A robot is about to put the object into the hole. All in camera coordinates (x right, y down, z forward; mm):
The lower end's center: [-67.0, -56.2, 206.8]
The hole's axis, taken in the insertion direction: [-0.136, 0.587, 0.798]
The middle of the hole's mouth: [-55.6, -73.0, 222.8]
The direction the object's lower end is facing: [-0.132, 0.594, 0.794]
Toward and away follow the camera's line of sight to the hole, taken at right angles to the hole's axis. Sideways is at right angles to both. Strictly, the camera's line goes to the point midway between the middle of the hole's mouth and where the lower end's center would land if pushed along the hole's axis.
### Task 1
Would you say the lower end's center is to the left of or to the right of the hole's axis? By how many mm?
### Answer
left, 16.7 mm
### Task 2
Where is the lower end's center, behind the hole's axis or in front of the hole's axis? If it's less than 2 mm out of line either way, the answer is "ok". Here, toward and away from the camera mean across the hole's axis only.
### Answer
in front
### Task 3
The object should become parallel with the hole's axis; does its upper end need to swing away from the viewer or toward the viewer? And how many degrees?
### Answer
toward, 0.5°
